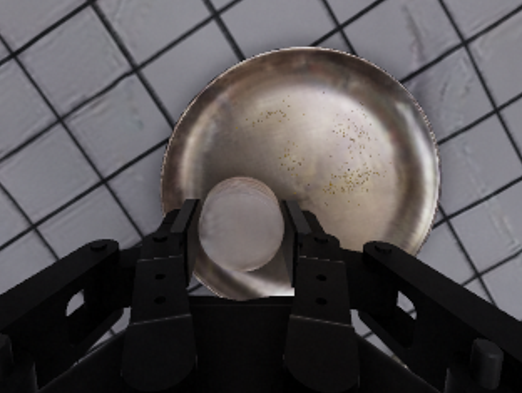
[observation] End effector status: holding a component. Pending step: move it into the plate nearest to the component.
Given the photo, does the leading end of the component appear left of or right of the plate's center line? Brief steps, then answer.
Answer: Leading end at [241, 214], plate at [302, 191]
Gap along the axis ≈ 3.2 mm
Pushed straight in, it lands at [241, 212]
Its miss has a component of 64.8 px left
Scale that way ≈ 2.02 px/mm
Offset = 64.8 / 2.02 = 32.1 mm
=> left

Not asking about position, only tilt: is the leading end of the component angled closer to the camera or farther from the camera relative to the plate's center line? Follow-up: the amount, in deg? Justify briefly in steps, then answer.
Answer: Leading end at [241, 214]
20 mm back along its center line: [240, 233]
If it were straight, that would be at [241, 231]
The difference has a component of 1.7 px farther from the camera
At about 2.22 px/mm, that's 1.7 / 2.22 = 0.8 mm
Its back end leans asin(0.8 / 20) = 2° that way, so its leading end points closer to the camera
=> closer, 2 deg

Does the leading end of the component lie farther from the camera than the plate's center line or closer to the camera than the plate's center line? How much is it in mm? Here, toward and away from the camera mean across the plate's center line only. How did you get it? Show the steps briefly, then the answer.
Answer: Leading end at [241, 214], plate at [302, 191]
Gap along the axis ≈ 3.2 mm
Pushed straight in, it lands at [241, 212]
Its miss has a component of 3.9 px farther from the camera
Scale that way ≈ 1.94 px/mm
Offset = 3.9 / 1.94 = 2.0 mm
=> farther, 2.0 mm
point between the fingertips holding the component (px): [240, 223]
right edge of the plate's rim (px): [437, 154]
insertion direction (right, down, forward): [0.01, -0.15, 0.99]
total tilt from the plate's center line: 2 deg
